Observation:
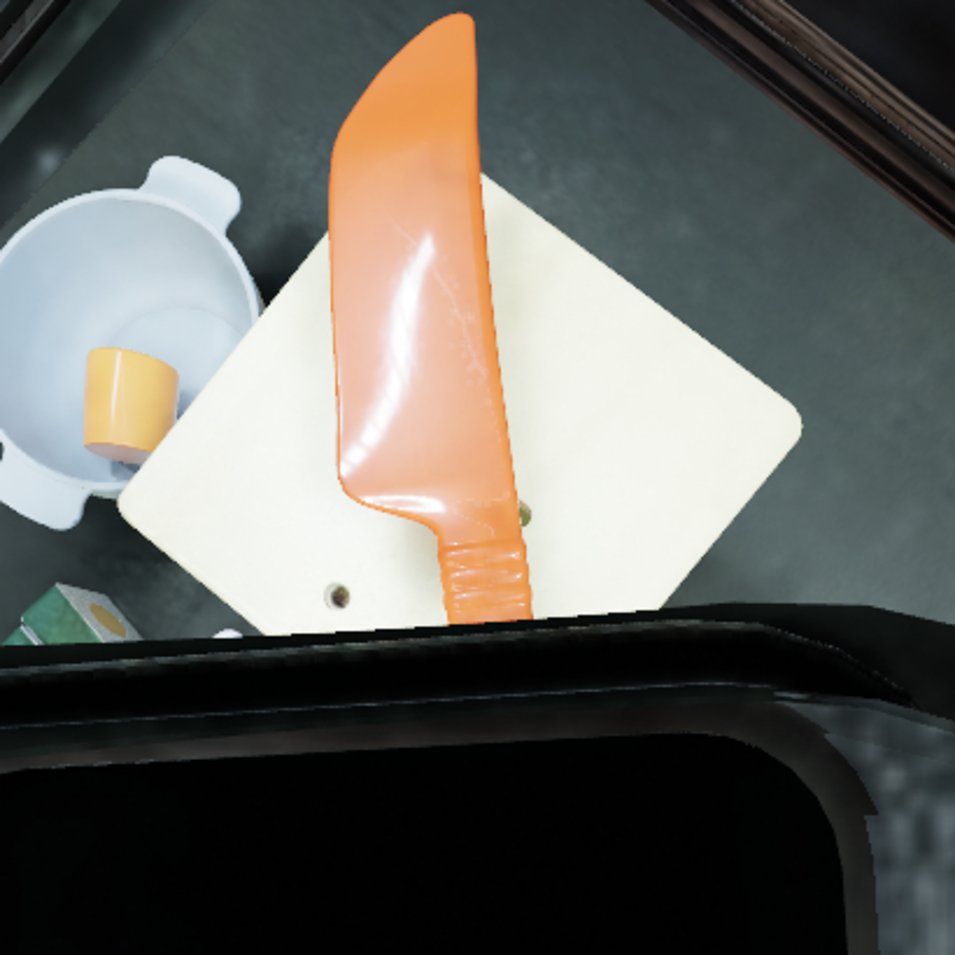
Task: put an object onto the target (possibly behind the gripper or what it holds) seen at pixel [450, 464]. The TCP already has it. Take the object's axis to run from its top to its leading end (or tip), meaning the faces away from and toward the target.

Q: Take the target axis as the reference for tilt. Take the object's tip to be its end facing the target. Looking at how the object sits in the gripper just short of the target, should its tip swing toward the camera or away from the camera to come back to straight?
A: Its tip should swing 4° toward the camera.

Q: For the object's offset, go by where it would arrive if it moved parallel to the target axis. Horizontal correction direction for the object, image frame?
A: left

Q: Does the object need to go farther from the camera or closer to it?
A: Farther from the camera, by 11.6 mm.
